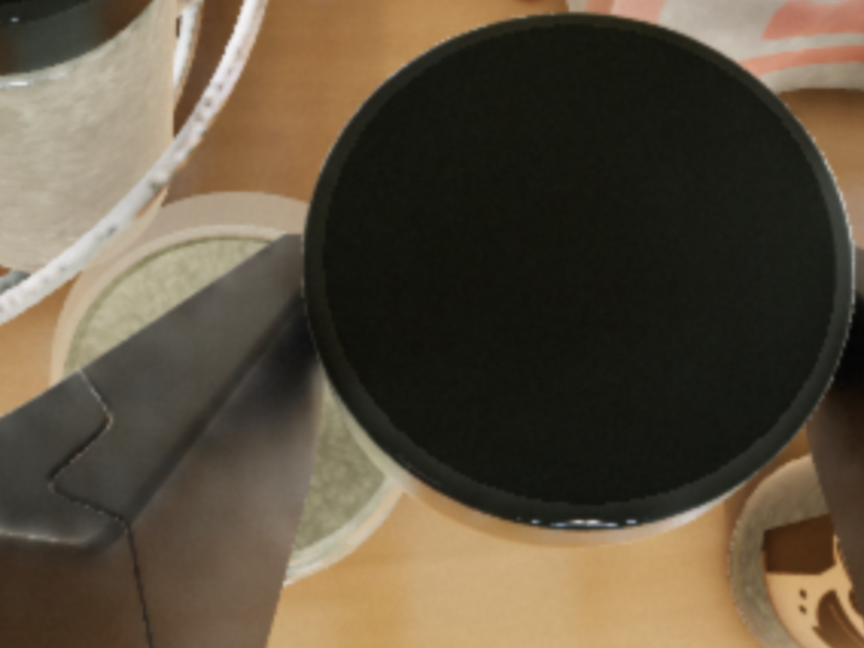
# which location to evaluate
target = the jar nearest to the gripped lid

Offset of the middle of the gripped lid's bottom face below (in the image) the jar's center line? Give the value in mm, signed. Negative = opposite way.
-2.5
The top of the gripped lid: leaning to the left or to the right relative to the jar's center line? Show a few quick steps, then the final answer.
Bottom at [570, 296]
10 mm back along its center line: [581, 256]
If it were straight, that would be at [609, 261]
The difference has a component of 26.3 px to the left
At about 11.76 px/mm, that's 26.3 / 11.76 = 2.2 mm
Its top leans asin(2.2 / 10) = 13° that way, so its bottom points to the right
Final answer: Left
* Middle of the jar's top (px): [238, 396]
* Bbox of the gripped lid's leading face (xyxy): [315, 75, 817, 550]
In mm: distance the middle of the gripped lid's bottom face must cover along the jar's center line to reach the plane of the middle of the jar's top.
Hard to tell from nearly end-on: probably 29 to 44 mm. A look from the side would settle it.
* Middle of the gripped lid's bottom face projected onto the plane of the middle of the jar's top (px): [466, 387]
